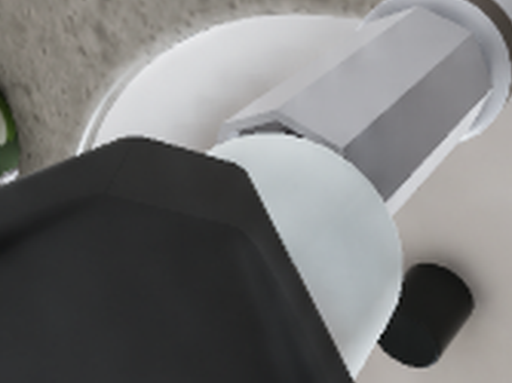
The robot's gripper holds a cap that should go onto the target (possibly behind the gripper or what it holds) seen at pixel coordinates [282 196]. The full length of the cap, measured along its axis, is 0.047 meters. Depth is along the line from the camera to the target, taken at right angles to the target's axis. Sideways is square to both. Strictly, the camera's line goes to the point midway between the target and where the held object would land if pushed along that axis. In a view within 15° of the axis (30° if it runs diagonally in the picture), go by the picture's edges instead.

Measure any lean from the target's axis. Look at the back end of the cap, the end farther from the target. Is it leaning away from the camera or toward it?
Toward it
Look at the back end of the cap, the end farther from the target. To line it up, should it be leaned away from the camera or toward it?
Away
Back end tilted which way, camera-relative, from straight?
Toward the camera.
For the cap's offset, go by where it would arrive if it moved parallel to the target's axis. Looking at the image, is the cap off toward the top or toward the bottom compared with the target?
It's off toward the bottom of the image.
